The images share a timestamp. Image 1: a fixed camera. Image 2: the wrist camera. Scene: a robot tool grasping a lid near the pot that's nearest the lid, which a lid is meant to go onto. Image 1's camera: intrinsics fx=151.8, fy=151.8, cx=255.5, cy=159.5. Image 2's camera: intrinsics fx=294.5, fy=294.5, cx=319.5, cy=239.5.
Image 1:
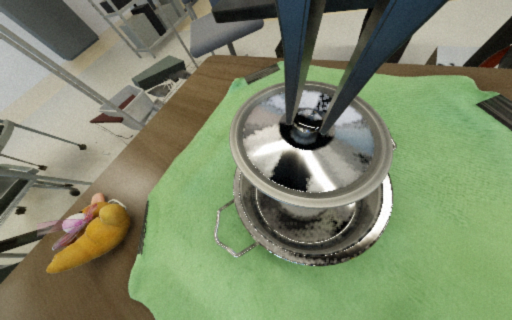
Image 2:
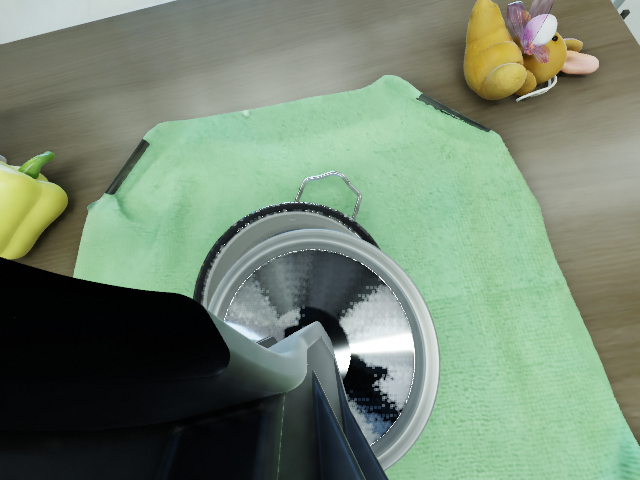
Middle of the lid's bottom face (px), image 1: (304,131)
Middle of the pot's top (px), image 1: (301,176)
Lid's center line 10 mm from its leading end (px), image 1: (308,121)
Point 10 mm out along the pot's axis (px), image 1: (301,171)
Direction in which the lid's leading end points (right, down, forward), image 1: [0.07, 0.48, 0.88]
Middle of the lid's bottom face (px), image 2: (310,348)
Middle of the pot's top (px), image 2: (290,297)
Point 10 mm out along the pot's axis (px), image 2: (286,295)
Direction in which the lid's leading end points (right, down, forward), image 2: [0.24, 0.13, 0.96]
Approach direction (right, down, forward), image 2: [0.10, 0.27, 0.96]
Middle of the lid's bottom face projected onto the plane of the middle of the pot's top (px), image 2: (315,345)
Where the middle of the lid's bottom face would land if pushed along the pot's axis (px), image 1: (304,145)
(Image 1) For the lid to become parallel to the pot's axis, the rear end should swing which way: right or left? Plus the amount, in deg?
Left, 11 degrees
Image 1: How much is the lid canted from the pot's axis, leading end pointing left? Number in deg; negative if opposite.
11
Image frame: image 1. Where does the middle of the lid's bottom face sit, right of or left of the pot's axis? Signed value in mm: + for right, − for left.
2
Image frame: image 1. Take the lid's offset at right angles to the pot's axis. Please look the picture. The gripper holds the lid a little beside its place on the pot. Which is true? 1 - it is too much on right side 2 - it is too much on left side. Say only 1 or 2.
1
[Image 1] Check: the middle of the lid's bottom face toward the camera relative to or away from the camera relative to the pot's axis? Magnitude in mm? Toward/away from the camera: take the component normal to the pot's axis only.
Away, 25 mm
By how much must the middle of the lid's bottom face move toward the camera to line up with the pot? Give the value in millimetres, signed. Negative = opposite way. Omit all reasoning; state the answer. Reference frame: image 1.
25
